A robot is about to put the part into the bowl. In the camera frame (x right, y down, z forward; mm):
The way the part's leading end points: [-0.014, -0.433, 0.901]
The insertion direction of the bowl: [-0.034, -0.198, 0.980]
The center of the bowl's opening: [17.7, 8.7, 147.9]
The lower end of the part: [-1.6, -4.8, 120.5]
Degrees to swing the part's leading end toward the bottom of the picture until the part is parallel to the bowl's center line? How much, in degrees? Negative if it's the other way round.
14

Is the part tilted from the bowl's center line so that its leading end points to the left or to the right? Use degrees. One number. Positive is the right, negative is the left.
1

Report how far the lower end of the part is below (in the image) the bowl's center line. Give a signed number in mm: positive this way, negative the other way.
-18.7

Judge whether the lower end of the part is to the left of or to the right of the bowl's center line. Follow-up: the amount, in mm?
left, 20.1 mm
